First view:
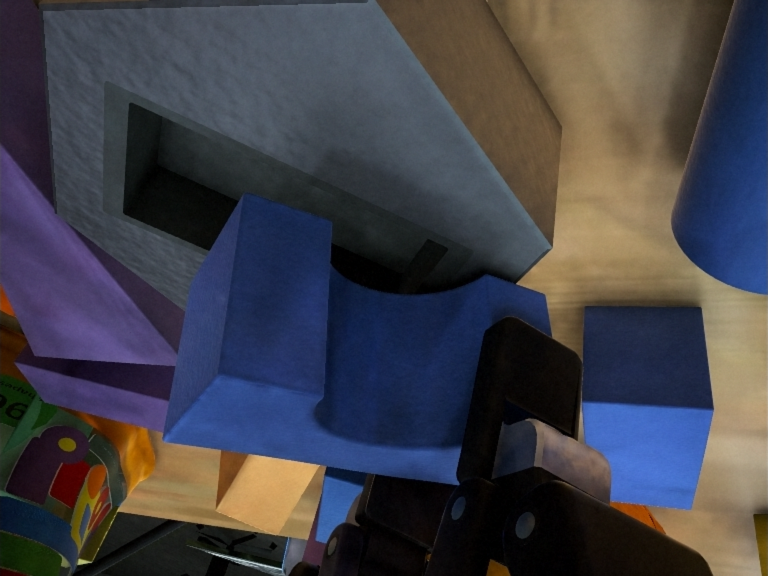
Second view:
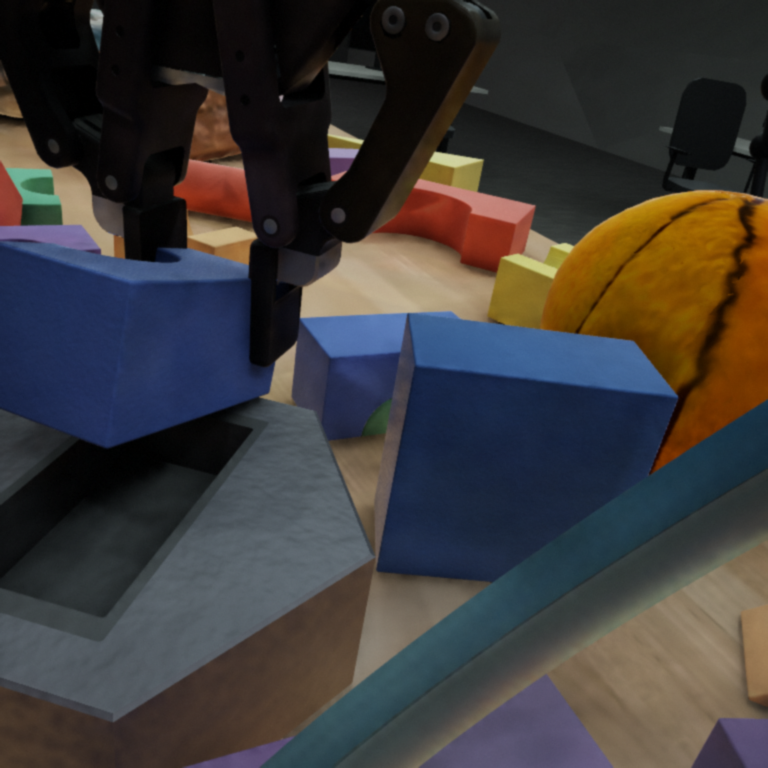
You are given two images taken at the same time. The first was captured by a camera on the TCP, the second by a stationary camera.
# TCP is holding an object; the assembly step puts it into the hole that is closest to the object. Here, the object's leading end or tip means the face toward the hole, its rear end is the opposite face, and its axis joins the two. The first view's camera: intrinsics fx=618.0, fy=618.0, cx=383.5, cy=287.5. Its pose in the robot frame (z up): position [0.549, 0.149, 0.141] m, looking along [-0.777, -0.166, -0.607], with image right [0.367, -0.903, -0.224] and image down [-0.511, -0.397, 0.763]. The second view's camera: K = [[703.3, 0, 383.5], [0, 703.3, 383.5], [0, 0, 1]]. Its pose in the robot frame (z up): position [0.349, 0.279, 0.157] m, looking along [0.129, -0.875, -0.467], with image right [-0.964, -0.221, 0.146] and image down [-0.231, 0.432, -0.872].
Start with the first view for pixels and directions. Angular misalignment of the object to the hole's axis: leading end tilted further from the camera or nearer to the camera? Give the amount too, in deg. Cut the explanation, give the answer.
nearer, 3°
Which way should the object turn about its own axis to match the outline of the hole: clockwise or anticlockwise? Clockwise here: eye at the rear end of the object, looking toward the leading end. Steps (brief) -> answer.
Across its leading end, its midline runs from (214, 240) to (496, 325)
Matched to the hole, that would run from (208, 254) to (510, 315)
So it's rolled about 9° clockwise
=> anticlockwise
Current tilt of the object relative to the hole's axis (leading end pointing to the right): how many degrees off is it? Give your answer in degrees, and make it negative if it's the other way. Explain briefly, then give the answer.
Leading end at (371, 287)
30 mm back along its center line: (370, 410)
If it were straight, that would be at (336, 399)
The difference has a component of 36.6 px to the right
At about 4.83 px/mm, that's 36.6 / 4.83 = 7.6 mm
Its rear end leans asin(7.6 / 30) = 15° that way, so its leading end points to the left
=> -15
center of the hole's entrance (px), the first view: (276, 230)
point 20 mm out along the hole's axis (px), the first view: (247, 293)
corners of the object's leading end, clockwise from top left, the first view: (245, 188), (547, 292), (453, 352), (189, 281)
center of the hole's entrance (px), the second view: (119, 485)
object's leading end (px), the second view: (145, 396)
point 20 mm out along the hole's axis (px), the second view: (117, 416)
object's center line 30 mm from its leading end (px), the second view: (161, 289)
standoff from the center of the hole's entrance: 10.0 mm
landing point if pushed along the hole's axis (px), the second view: (145, 428)
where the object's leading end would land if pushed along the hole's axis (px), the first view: (381, 255)
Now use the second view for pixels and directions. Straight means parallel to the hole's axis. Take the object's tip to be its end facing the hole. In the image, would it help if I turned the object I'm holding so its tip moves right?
Yes
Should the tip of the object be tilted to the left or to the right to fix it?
The tip should be tilted to the right.
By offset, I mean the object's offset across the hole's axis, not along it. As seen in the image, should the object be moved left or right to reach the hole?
Left
